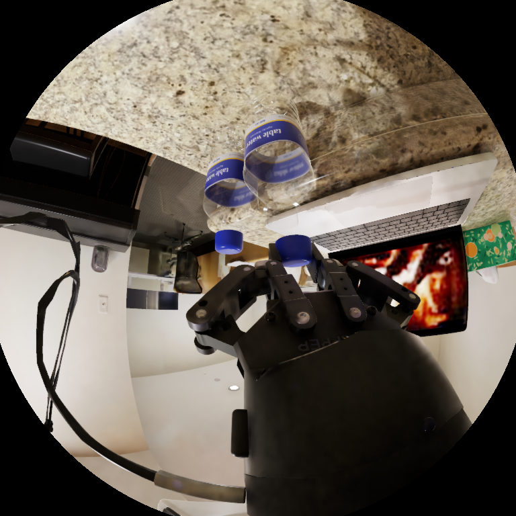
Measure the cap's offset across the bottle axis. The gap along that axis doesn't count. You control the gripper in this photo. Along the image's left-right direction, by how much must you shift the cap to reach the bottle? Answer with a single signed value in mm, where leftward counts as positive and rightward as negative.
+7.5 mm
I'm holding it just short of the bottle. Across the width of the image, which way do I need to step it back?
To the left.
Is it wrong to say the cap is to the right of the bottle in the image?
No
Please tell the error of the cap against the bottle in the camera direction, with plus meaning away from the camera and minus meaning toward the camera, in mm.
+13.5 mm
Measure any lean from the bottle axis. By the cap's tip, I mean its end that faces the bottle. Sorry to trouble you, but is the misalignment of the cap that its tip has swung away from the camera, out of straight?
Yes
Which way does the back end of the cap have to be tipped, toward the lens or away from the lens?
Away from the lens
